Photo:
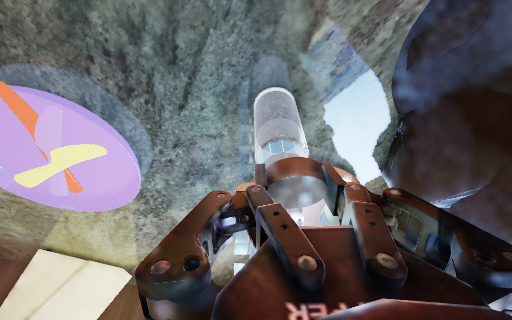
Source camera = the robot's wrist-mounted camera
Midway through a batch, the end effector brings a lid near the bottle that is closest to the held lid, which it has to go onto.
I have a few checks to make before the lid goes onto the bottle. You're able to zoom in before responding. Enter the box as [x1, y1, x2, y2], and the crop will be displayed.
[250, 120, 360, 230]
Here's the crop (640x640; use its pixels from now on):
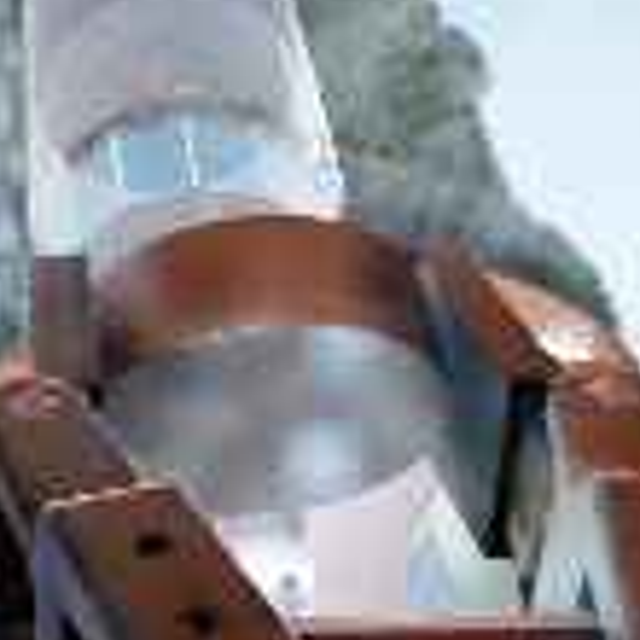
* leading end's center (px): (248, 322)
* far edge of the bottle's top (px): (210, 375)
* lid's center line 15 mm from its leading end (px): (264, 429)
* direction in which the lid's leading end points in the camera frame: [-0.02, -0.78, 0.63]
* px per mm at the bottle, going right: 7.9
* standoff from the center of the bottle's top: 9 mm
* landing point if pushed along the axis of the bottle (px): (238, 268)

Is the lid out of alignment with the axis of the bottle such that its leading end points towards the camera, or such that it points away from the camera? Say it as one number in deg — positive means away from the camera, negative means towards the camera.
-6.6

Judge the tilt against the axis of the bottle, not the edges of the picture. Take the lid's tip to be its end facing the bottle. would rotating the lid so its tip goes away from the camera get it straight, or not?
yes
